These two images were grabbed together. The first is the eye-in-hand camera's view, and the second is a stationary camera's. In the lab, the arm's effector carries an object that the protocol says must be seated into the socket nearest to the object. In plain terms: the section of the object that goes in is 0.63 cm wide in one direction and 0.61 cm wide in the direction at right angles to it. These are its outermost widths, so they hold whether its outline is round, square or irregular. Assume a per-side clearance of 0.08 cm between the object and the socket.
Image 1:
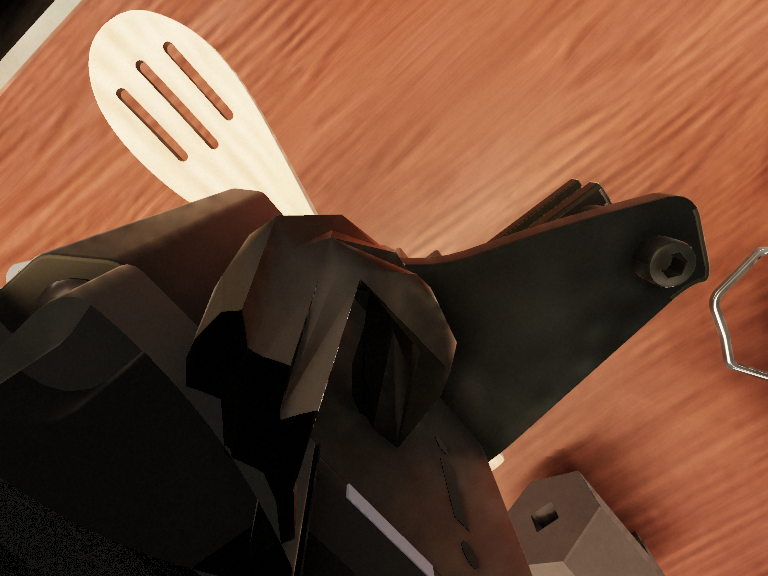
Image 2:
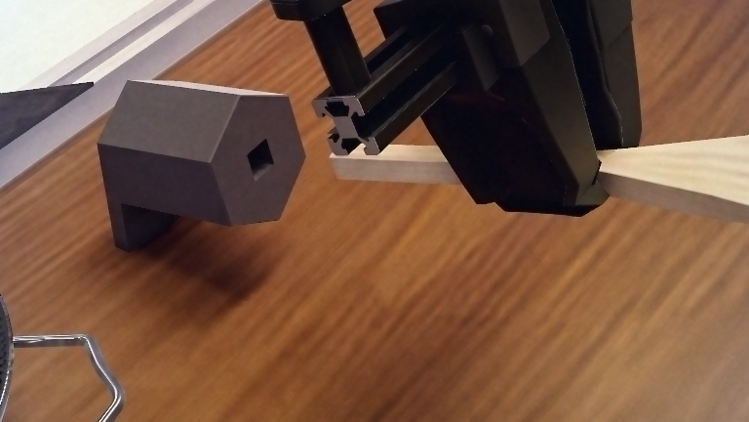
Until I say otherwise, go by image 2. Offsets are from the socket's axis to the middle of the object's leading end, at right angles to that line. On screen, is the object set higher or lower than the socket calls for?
higher
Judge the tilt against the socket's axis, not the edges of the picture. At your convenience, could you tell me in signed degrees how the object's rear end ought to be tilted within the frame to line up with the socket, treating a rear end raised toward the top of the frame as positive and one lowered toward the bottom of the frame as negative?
-6°
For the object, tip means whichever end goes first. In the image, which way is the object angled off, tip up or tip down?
Tip down
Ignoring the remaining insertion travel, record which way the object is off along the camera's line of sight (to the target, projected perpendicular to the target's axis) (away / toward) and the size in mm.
Toward, 2.4 mm
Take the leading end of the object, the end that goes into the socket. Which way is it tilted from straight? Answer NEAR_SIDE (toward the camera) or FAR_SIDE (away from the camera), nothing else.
FAR_SIDE
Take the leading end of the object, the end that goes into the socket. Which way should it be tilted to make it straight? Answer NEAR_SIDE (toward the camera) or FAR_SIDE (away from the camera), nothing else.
NEAR_SIDE
